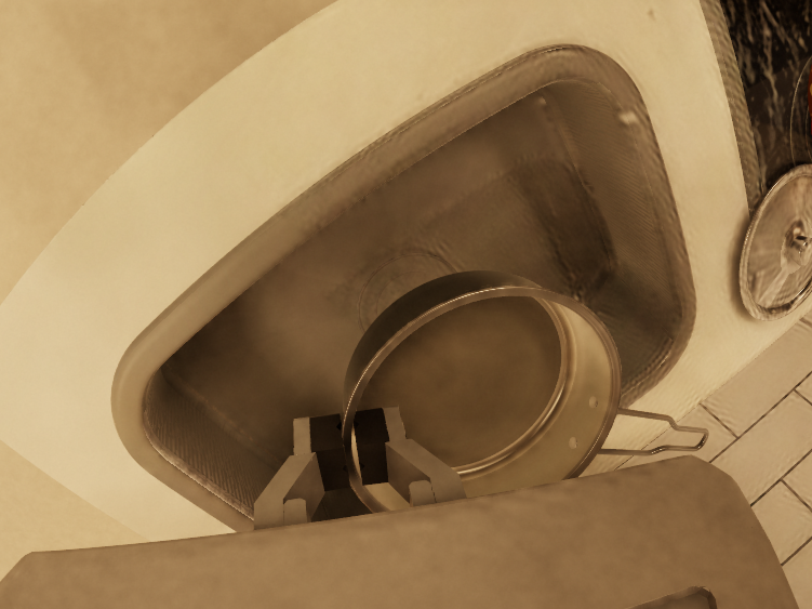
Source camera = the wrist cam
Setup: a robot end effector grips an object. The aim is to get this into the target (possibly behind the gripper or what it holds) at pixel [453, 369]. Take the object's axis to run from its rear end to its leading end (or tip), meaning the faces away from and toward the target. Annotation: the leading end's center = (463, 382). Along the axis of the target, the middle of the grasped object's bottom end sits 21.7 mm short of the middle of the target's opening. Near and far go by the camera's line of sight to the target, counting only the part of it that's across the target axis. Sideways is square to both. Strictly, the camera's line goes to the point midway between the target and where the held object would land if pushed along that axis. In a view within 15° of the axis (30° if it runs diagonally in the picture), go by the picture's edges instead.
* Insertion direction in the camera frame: [-0.35, -0.58, 0.74]
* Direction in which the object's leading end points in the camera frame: [-0.30, -0.56, 0.77]
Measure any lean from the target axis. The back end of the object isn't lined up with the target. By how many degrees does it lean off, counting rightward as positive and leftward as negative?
-2°
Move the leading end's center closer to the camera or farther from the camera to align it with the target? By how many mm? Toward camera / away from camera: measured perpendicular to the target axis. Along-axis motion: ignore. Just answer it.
Farther, 10 mm
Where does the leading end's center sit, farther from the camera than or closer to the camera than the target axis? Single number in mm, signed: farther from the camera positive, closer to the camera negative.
-10
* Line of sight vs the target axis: 39 degrees
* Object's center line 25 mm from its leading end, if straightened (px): (492, 423)
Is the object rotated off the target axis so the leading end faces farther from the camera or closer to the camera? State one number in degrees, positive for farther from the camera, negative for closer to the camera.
3
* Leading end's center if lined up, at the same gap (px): (474, 399)
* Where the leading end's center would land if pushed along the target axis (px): (442, 353)
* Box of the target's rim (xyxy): [103, 48, 694, 586]
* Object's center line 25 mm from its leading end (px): (488, 422)
